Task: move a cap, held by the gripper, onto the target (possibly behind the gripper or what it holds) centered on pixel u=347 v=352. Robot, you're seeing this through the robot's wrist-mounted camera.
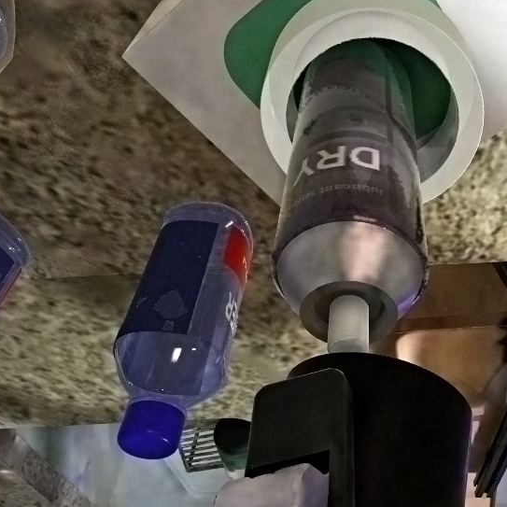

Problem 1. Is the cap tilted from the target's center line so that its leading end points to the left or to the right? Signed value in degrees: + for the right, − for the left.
12

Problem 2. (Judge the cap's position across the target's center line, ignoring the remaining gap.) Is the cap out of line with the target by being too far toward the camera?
No

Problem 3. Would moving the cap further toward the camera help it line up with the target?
Yes

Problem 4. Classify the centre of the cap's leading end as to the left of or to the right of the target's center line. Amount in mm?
8 mm right

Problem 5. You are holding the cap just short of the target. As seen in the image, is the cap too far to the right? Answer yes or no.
Yes

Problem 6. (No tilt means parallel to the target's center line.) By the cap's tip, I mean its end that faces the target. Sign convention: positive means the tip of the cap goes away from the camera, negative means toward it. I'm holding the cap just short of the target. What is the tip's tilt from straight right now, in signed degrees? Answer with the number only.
-3

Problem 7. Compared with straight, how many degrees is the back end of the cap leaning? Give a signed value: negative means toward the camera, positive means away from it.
+3°
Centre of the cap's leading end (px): (377, 408)
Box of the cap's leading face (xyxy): [284, 350, 472, 453]
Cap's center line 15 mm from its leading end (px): (365, 460)
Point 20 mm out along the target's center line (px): (345, 412)
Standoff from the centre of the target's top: 17 mm
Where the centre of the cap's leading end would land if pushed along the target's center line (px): (376, 356)
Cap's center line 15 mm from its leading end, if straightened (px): (377, 459)
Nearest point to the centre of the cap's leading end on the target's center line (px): (345, 404)
